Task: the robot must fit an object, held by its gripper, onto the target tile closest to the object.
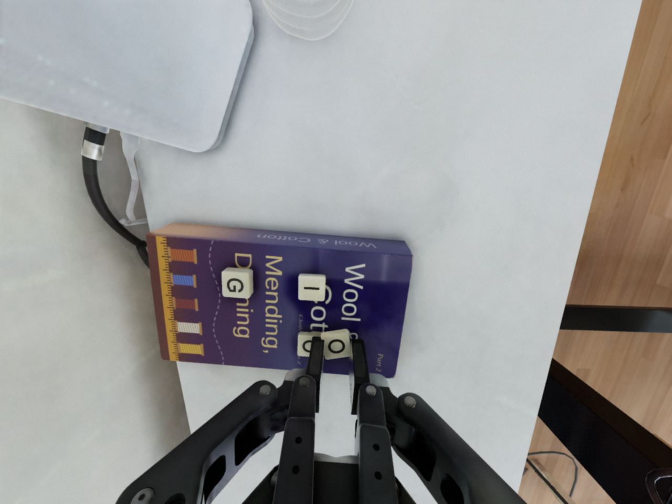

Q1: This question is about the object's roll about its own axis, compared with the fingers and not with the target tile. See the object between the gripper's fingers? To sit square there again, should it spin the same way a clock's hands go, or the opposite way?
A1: It should spin the same way as a clock's hands, by 14°.
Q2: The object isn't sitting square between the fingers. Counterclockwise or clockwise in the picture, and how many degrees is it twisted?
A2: Counterclockwise, 14°
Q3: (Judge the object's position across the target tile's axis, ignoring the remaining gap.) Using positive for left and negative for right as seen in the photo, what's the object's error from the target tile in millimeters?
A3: -18.9 mm
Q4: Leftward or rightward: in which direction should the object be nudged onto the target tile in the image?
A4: Leftward
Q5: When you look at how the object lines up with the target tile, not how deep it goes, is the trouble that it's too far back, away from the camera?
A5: No
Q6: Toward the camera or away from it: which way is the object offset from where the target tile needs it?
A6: Toward
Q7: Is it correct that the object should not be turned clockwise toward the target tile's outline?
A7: No
